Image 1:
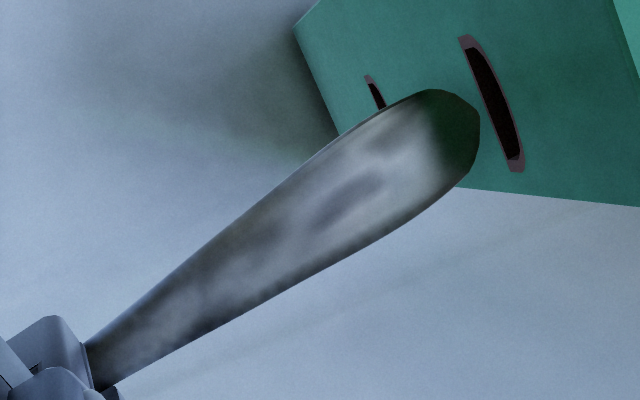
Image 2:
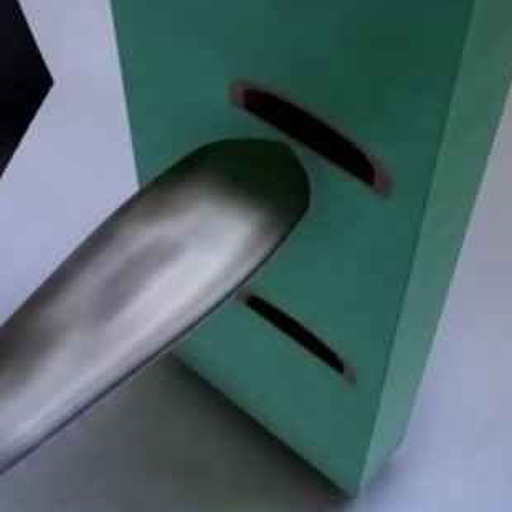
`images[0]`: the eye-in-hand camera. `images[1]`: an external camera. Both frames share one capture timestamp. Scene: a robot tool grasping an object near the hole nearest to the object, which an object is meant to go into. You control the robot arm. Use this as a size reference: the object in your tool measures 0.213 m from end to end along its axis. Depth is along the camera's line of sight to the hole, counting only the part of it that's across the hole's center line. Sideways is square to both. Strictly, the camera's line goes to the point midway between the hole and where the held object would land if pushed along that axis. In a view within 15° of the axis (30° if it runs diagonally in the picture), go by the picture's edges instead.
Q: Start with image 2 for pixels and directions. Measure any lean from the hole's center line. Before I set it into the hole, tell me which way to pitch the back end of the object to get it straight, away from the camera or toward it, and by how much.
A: Away from the camera by 9°
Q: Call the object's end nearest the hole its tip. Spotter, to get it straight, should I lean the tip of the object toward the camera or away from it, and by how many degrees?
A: Toward the camera, 9°
